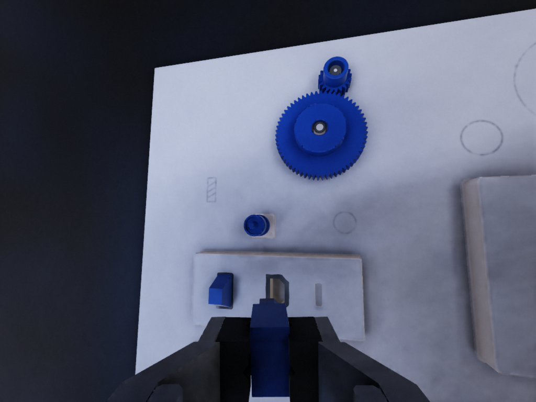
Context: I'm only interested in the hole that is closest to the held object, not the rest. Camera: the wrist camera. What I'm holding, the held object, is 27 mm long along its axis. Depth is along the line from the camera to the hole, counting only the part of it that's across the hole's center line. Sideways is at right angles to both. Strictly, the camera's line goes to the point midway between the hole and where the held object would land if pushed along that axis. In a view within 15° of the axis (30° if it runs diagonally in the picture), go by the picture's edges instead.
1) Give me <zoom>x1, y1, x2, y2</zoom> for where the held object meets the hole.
<zoom>170, 222, 350, 402</zoom>
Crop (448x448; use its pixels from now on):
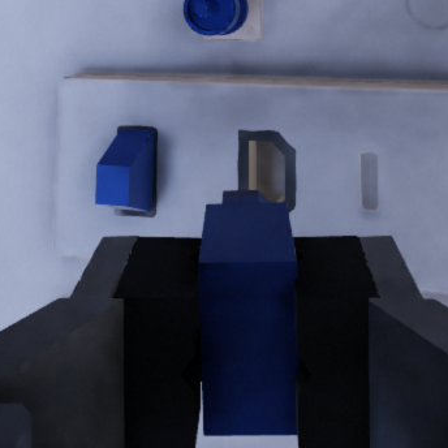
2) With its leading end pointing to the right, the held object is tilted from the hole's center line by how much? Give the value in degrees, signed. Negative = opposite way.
-13
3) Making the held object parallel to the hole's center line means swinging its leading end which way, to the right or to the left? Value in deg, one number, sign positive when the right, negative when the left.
13
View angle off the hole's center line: 18 deg
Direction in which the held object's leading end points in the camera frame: [0.01, 0.01, 1.00]
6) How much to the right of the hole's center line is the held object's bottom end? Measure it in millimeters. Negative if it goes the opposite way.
3.0
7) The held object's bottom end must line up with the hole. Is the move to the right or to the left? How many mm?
3.0 mm left
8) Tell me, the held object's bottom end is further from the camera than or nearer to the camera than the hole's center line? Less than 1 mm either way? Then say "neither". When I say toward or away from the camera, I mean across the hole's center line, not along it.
Nearer
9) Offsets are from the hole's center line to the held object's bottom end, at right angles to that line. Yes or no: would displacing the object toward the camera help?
No
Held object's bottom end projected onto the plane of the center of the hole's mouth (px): (291, 155)
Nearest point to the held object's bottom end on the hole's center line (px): (208, 272)
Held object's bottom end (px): (248, 239)
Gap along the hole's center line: 58.4 mm
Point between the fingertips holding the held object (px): (248, 280)
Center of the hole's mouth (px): (266, 176)
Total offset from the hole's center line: 9.0 mm
